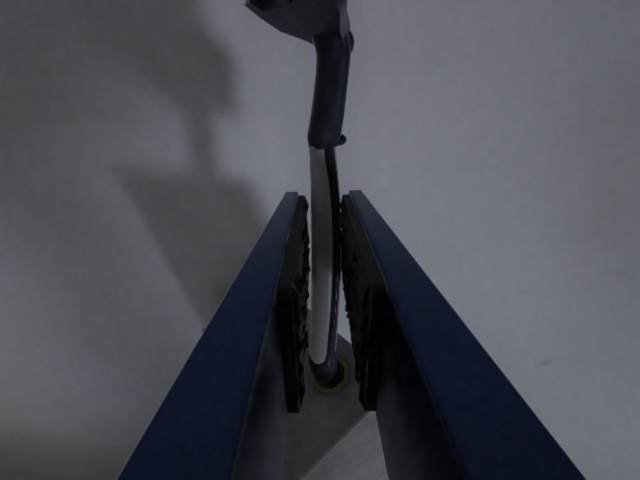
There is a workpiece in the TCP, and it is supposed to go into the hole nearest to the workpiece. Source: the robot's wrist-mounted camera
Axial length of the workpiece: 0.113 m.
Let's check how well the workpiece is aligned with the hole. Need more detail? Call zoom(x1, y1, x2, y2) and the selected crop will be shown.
zoom(250, 280, 380, 410)
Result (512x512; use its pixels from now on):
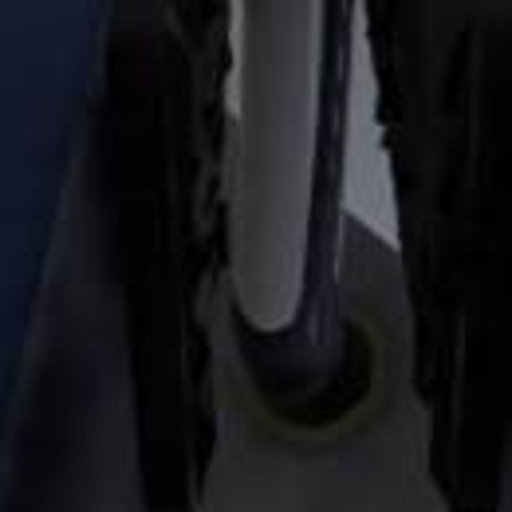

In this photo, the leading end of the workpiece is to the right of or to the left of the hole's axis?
left

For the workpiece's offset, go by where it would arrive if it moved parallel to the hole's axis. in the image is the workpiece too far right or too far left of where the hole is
too far left

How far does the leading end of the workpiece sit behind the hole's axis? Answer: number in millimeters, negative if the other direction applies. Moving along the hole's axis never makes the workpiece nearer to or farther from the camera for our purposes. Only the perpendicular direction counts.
-1.9

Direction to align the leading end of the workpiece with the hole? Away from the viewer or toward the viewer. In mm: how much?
away, 1.9 mm

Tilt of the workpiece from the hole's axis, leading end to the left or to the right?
left

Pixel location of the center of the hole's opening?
(312, 367)

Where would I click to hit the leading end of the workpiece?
(286, 368)

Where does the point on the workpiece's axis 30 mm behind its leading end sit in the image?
(288, 106)

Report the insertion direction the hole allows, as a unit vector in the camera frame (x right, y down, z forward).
[0.25, 0.85, 0.46]

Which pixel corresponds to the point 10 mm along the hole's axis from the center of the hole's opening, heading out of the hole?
(286, 298)

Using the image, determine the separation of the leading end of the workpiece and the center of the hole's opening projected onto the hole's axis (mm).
3.7 mm

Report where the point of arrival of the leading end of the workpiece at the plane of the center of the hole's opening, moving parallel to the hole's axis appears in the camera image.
(296, 393)
